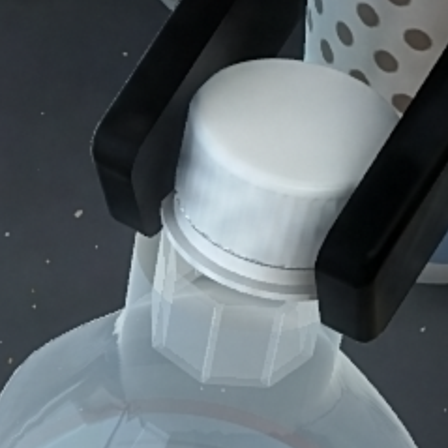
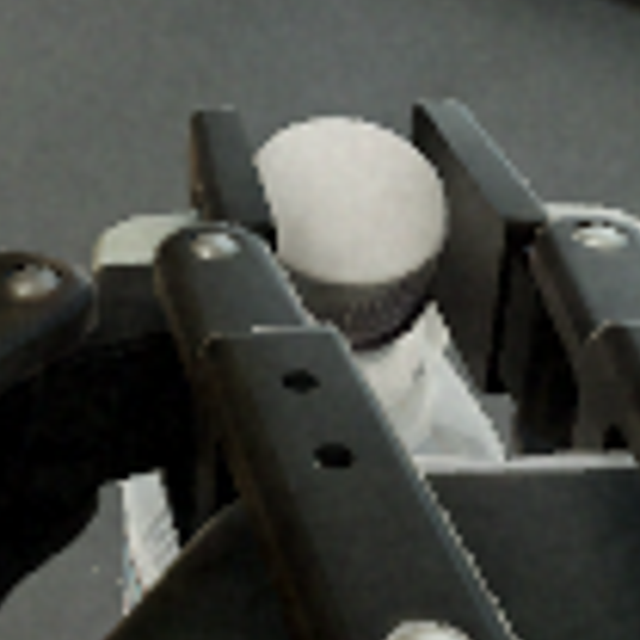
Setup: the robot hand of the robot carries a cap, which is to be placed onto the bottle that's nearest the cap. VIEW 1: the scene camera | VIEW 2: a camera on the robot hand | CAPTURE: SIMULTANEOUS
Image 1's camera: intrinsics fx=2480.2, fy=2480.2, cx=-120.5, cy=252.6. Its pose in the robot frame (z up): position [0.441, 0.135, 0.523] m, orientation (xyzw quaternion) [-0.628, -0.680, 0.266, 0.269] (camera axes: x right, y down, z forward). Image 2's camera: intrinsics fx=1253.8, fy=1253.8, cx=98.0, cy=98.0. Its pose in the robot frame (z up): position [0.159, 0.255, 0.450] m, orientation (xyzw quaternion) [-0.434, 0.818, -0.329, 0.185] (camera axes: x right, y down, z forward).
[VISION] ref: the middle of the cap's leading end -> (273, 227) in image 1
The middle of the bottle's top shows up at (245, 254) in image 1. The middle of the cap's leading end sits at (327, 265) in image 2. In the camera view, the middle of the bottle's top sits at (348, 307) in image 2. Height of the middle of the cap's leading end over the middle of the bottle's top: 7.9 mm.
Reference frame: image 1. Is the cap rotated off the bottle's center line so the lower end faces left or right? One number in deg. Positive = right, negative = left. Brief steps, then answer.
Lower end at (273, 227)
10 mm back along its center line: (289, 162)
If it were straight, that would be at (286, 167)
The difference has a component of 2.3 px right
At about 8.62 px/mm, that's 2.3 / 8.62 = 0.3 mm
Its back end leans asin(0.3 / 10) = 2° that way, so its lower end points left
=> -2

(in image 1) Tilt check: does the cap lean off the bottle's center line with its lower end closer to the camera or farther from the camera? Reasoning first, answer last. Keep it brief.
Lower end at (273, 227)
10 mm back along its center line: (289, 162)
If it were straight, that would be at (286, 167)
The difference has a component of 5.4 px farther from the camera
At about 5.76 px/mm, that's 5.4 / 5.76 = 0.9 mm
Its back end leans asin(0.9 / 10) = 5° that way, so its lower end points closer to the camera
=> Closer

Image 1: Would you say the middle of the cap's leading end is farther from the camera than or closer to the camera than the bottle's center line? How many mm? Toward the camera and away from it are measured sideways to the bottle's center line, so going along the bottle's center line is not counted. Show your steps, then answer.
Image 1: lower end at (273, 227), bottle at (245, 254)
Image 2: lower end at (327, 265), bottle at (348, 307)
Let g be the gap along the axis, d the offset away from image 1's camera, and s the offset to the right in image 1
s ≈ 2.7 mm
In image 1 it looks 3.9 mm out along the axis: 0.71 g + 0.7 d = 3.9
In image 2 it looks 4.8 mm out along the axis: 0.59 g - 0.61 d - 0.53 s = 4.8
Solving: g = 8.0 mm, d = -2.5 mm
=> 2.5 mm closer

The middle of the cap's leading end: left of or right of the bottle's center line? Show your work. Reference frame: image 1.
Lower end at (273, 227), bottle at (245, 254)
Gap along the axis ≈ 7.9 mm
Pushed straight on, it lands at (264, 273)
Its miss has a component of 22.4 px right
Scale that way ≈ 8.23 px/mm
Offset = 22.4 / 8.23 = 2.7 mm
=> Right

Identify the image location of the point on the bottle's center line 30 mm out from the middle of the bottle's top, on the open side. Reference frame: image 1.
(281, 71)

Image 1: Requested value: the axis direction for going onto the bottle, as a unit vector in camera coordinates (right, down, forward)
[-0.03, 0.70, 0.71]

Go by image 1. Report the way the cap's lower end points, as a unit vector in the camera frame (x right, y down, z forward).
[-0.08, 0.76, 0.65]

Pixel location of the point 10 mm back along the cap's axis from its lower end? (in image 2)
(338, 224)

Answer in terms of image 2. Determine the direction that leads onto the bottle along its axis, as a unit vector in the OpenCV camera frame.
[0.02, 0.70, 0.72]

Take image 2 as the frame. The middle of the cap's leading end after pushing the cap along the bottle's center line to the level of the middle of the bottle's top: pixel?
(321, 300)
